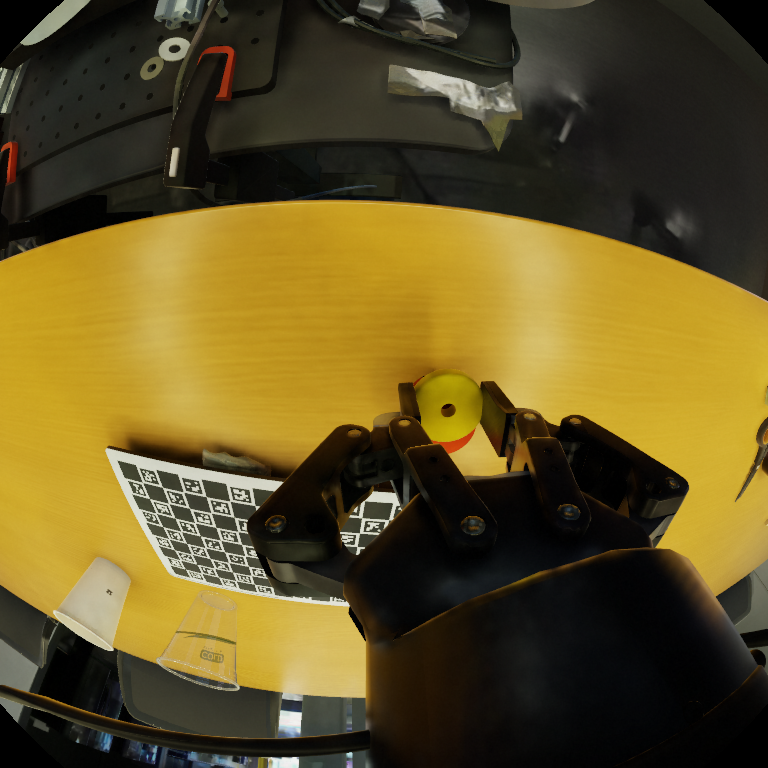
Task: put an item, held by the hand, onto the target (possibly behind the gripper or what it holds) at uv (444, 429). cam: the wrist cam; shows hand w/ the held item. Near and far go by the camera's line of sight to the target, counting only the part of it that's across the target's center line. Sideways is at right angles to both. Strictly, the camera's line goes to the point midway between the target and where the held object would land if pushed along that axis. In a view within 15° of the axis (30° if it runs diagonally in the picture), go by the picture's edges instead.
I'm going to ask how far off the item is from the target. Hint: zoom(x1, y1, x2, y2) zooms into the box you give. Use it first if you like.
zoom(300, 300, 540, 540)
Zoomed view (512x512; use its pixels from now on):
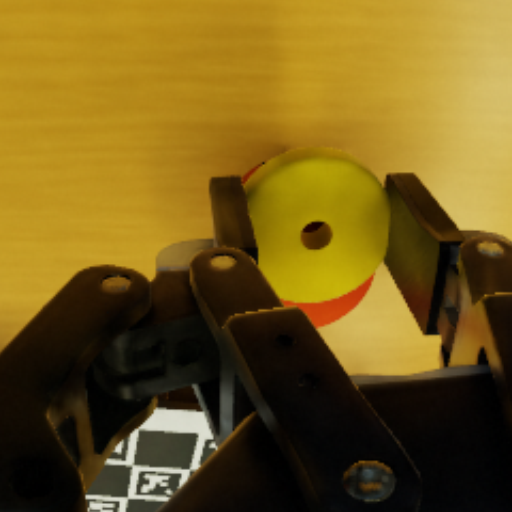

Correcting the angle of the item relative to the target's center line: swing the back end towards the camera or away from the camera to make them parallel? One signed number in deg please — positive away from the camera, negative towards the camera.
3

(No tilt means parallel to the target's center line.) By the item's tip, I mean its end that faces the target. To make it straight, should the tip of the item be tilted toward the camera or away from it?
The tip should be tilted 3° toward the camera.

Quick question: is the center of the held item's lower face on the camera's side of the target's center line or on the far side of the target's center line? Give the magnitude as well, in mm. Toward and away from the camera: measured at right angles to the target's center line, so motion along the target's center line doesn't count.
18.1 mm to the camera's side

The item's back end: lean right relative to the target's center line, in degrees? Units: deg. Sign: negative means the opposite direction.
0

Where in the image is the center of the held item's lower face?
(309, 218)

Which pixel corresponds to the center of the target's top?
(307, 275)

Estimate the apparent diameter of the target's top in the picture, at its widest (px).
144

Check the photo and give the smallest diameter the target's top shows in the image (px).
117

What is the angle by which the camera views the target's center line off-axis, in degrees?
35

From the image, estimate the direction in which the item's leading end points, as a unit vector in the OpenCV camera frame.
[-0.02, -0.39, 0.92]

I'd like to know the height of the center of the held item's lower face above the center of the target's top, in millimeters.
3.7

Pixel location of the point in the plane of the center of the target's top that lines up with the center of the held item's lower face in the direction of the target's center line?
(306, 211)

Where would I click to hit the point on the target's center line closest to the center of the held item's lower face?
(310, 283)
